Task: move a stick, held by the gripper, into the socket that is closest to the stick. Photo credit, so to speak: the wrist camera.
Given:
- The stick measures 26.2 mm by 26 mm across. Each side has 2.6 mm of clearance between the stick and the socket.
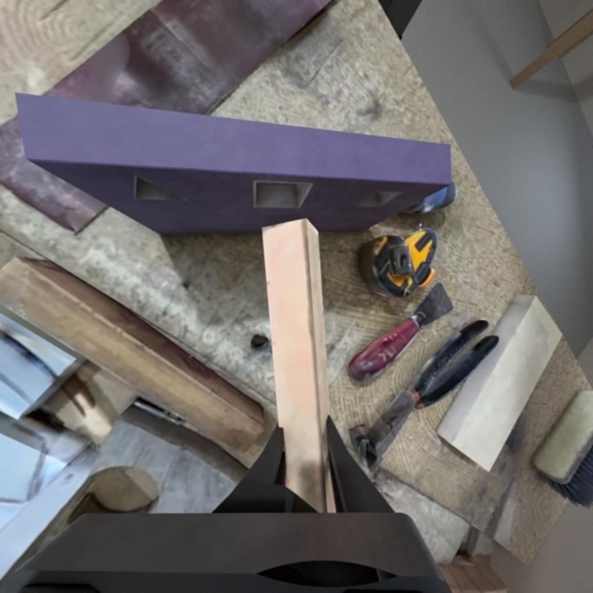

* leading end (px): [292, 229]
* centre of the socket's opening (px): [280, 196]
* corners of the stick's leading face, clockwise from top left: [262, 227], [306, 218], [317, 231], [281, 238]
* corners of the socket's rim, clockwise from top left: [256, 181], [310, 184], [298, 207], [255, 207]
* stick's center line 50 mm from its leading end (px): [298, 311]
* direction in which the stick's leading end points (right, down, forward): [-0.08, -1.00, -0.06]
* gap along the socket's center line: 2.45 cm
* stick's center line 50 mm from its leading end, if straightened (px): [298, 311]
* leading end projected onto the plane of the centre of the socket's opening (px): [288, 187]
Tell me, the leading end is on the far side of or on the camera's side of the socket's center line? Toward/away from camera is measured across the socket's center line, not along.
camera's side
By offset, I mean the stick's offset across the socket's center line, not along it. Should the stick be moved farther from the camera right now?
Yes
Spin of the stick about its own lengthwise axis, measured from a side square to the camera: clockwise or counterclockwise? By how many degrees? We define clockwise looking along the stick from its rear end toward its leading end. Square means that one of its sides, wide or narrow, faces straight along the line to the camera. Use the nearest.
counterclockwise, 20 deg
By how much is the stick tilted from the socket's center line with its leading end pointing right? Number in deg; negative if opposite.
0
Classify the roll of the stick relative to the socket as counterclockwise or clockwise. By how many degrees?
counterclockwise, 32 deg
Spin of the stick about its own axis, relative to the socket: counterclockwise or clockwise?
counterclockwise
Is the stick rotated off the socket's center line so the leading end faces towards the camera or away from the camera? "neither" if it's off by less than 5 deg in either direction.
neither
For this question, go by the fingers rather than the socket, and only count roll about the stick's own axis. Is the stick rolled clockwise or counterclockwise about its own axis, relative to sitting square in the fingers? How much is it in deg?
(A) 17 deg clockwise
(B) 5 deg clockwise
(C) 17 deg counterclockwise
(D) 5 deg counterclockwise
C
